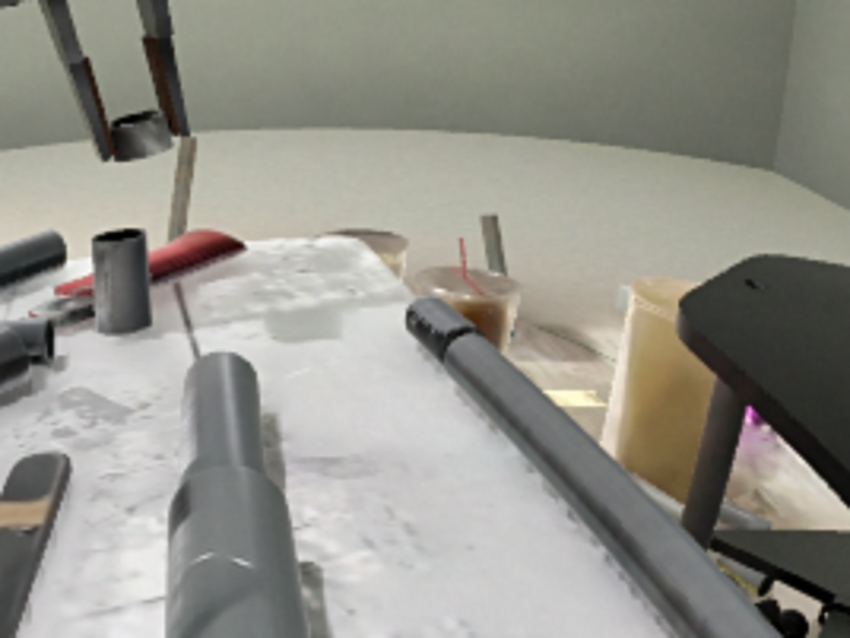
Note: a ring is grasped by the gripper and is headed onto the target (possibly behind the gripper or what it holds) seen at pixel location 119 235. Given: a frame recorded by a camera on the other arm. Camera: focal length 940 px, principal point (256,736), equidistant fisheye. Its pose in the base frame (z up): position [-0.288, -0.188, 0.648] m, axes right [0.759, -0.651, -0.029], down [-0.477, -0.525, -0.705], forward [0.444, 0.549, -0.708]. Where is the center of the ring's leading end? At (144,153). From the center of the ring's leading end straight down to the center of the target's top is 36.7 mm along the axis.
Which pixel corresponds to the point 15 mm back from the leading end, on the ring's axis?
(135,122)

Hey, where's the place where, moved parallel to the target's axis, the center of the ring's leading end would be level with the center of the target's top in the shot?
(150,230)

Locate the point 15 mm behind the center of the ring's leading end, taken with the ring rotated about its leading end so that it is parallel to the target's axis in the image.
(141,121)

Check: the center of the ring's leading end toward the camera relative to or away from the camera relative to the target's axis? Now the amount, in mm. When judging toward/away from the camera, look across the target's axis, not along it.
Unclear from this view: somewhere between 8.0 mm toward and 17.0 mm away. A closer look or another angle would help.

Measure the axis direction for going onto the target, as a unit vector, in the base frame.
[0.00, 0.00, -1.00]

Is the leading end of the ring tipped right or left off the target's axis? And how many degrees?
Right, 10°

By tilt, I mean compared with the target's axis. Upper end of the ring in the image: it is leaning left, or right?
left

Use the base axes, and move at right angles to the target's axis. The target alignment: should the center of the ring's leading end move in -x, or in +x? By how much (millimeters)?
-x, 12.8 mm
